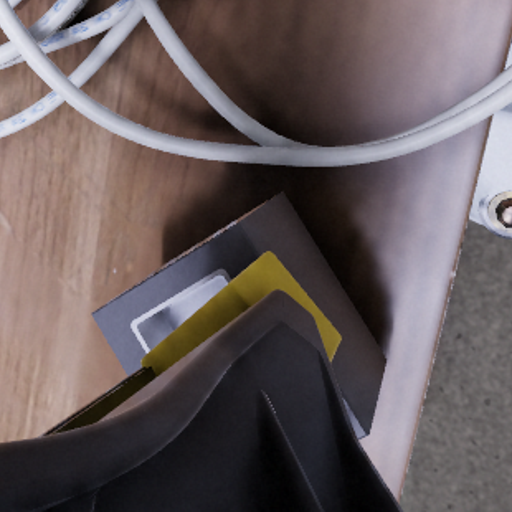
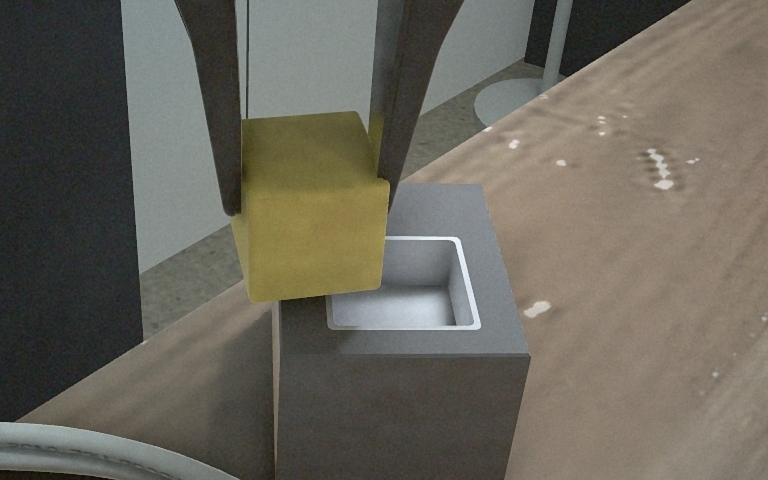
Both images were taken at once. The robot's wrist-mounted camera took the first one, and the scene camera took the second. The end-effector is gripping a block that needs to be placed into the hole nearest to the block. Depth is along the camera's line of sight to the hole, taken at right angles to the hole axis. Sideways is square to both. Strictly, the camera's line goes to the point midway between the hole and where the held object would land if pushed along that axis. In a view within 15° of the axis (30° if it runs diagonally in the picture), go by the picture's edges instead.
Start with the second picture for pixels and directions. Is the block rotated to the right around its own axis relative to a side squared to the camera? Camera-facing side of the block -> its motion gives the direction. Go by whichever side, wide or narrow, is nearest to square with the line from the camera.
yes

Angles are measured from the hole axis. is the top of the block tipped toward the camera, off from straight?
yes

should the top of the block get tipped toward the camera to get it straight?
no

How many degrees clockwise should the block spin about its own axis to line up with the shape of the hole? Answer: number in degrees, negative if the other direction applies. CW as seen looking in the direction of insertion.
9.2

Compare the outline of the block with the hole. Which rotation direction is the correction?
Clockwise

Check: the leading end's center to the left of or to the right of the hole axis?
left

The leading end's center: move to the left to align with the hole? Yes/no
no

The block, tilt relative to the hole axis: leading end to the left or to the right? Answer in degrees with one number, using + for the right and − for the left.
0.5

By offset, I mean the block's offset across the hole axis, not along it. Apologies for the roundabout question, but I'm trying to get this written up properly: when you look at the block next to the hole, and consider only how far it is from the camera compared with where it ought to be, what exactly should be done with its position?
Move it farther from the camera
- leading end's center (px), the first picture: [266, 325]
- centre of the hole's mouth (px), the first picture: [206, 348]
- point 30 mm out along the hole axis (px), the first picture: [143, 419]
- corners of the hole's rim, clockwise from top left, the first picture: [134, 325], [221, 273], [282, 372], [192, 421]
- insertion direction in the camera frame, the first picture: [0.20, -0.07, 0.98]
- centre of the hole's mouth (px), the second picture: [397, 280]
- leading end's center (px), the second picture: [303, 256]
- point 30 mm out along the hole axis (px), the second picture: [412, 152]
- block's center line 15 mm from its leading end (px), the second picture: [305, 194]
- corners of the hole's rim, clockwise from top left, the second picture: [326, 239], [454, 240], [475, 325], [333, 325]
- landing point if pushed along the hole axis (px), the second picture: [302, 276]
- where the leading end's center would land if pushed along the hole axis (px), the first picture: [273, 316]

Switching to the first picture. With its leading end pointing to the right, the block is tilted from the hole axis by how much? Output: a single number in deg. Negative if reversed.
1.4
